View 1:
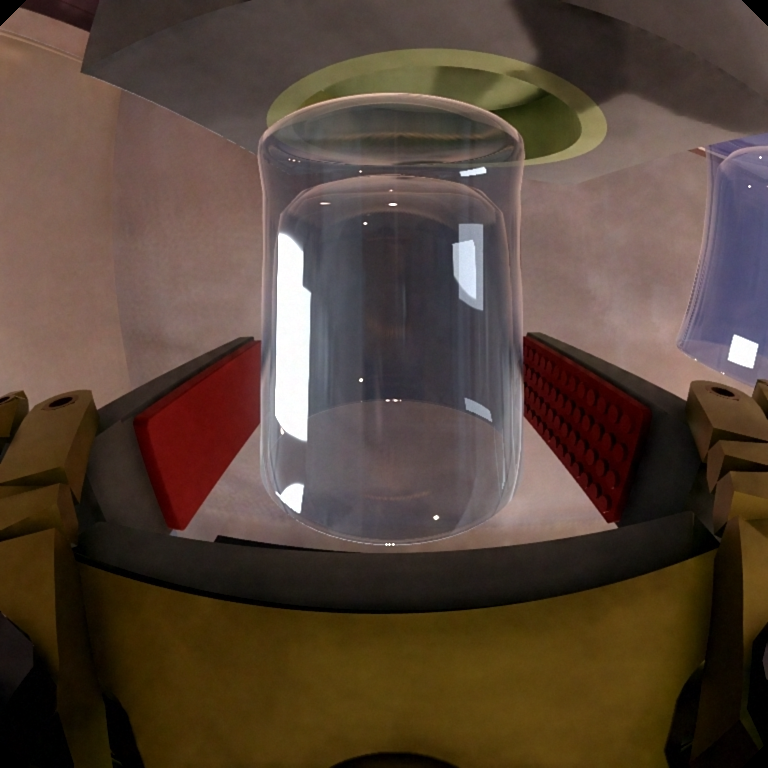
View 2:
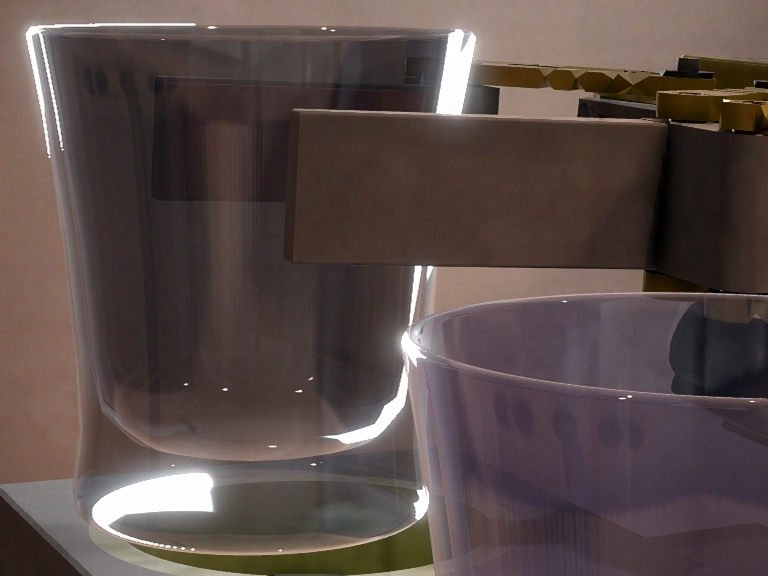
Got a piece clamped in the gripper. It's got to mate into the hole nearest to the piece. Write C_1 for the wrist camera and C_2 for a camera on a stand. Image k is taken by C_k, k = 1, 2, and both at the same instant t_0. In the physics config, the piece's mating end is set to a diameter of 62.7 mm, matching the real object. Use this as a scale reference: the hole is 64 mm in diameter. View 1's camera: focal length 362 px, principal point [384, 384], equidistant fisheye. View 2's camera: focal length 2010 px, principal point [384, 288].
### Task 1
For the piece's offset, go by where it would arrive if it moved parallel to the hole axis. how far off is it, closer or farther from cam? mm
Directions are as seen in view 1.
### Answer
farther, 5.9 mm
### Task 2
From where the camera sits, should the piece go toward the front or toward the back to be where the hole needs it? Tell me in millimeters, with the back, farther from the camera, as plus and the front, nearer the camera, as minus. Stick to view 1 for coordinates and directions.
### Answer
-5.9 mm
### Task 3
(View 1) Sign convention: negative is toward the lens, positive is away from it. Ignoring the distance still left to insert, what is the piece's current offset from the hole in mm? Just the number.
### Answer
5.9
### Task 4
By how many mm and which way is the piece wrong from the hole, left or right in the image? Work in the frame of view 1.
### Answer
10.6 mm left
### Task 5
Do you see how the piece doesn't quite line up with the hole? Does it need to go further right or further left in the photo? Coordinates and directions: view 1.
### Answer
It needs to go further right.
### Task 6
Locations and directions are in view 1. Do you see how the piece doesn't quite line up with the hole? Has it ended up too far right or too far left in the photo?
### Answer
It's ended up too far left.
